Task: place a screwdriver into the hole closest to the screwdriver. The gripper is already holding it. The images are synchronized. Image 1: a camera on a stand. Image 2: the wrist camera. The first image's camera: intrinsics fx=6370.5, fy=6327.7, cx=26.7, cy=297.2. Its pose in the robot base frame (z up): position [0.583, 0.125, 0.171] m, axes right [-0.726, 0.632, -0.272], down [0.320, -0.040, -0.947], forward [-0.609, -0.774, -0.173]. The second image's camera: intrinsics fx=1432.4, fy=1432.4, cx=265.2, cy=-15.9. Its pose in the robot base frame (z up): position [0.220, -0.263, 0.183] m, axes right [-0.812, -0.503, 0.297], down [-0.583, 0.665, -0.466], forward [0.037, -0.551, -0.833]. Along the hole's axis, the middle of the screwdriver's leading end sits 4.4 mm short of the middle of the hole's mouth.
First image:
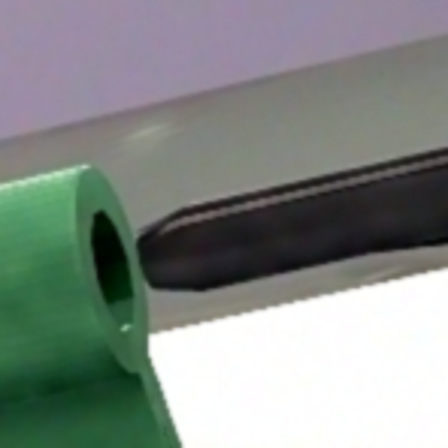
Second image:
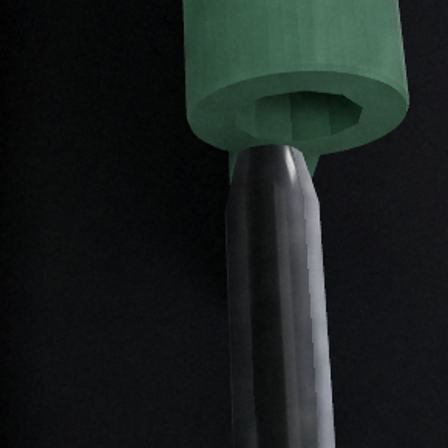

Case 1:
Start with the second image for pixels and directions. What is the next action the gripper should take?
Move the screwdriver 0.0029 m right and 0.0020 m away from the camera. Then push it straight in.
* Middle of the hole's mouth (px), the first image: [112, 270]
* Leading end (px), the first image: [147, 258]
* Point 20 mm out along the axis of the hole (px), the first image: [316, 223]
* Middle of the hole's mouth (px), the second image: [298, 117]
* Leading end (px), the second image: [268, 156]
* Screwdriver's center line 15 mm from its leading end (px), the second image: [277, 324]
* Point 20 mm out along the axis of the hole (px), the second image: [313, 335]
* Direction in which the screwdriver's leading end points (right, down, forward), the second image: [-0.05, -0.88, 0.47]
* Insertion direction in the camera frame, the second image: [-0.05, -0.88, 0.47]
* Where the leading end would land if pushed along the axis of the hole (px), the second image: [266, 110]
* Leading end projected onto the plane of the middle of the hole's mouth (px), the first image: [102, 269]
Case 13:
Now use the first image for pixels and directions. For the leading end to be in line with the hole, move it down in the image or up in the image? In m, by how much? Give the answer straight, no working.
Down, 0.0003 m
